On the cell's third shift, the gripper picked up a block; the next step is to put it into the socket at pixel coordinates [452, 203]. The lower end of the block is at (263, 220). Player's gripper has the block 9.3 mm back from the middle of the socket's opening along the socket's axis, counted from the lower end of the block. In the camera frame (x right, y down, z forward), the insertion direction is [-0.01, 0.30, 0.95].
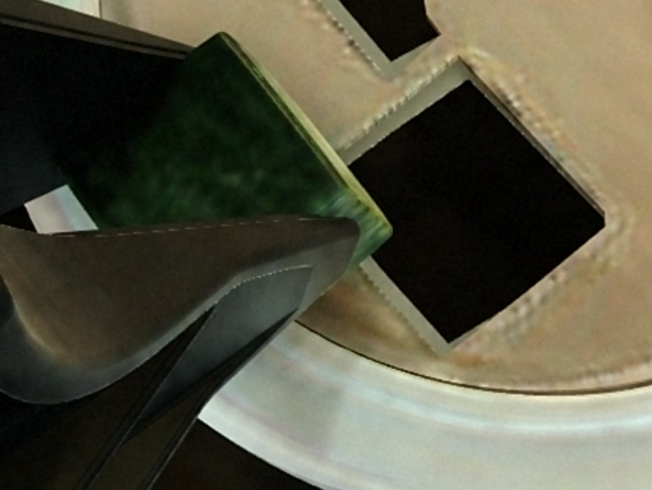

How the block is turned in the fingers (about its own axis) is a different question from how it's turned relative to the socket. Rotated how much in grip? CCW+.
-2.5°
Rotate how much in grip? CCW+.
+2.5°
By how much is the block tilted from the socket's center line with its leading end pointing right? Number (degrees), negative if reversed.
10.5
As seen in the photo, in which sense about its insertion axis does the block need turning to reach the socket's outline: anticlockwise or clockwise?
anticlockwise
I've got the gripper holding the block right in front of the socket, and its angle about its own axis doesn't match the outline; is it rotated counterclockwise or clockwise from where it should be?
It's rotated 3.1° clockwise from where it should be.
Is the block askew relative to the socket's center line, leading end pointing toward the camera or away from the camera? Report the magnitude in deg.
3.8° away
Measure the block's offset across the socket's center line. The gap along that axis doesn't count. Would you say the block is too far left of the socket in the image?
Yes
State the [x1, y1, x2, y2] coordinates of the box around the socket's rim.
[291, 54, 613, 363]
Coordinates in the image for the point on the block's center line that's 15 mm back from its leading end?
(231, 199)
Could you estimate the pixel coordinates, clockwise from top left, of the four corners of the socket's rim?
(291, 187), (459, 54), (613, 220), (444, 363)
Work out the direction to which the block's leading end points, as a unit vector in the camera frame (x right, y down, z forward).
[0.15, 0.20, 0.97]
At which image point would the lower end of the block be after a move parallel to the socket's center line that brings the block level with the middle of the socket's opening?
(270, 238)
